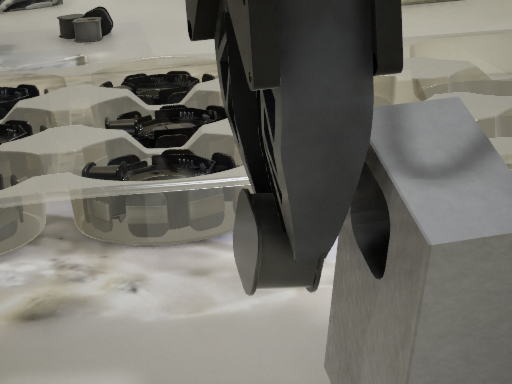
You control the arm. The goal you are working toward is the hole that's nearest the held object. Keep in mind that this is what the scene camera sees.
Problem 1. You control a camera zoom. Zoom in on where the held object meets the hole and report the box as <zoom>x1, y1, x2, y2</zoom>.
<zoom>190, 100, 450, 360</zoom>
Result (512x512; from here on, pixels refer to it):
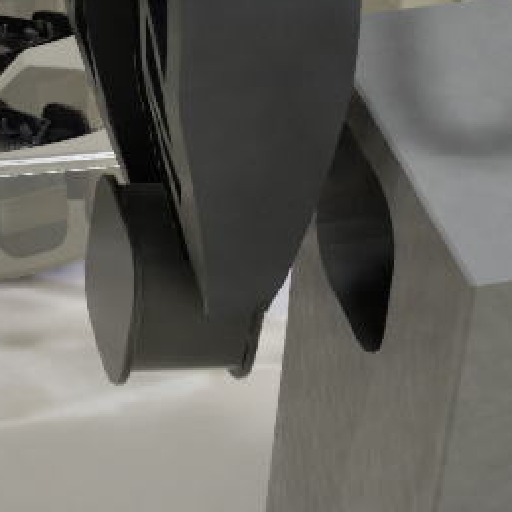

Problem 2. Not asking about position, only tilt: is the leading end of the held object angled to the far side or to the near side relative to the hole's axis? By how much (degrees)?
Far side, 1°

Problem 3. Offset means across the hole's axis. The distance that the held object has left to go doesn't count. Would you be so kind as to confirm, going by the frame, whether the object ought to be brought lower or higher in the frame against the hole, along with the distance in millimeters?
Higher, 3 mm

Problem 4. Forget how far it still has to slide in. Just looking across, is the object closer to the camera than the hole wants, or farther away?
farther away

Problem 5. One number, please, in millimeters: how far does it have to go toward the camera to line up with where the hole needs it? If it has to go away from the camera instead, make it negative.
+11 mm

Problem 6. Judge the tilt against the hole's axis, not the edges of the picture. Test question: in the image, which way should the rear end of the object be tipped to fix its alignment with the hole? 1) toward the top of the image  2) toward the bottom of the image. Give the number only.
2
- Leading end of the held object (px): (244, 273)
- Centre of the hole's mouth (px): (353, 234)
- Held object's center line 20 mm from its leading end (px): (114, 279)
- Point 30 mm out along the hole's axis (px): (156, 263)
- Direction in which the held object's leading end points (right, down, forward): [0.97, -0.04, 0.25]

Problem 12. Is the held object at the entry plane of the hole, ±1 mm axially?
No
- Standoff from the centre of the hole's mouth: 14 mm
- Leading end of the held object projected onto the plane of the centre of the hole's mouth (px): (334, 260)
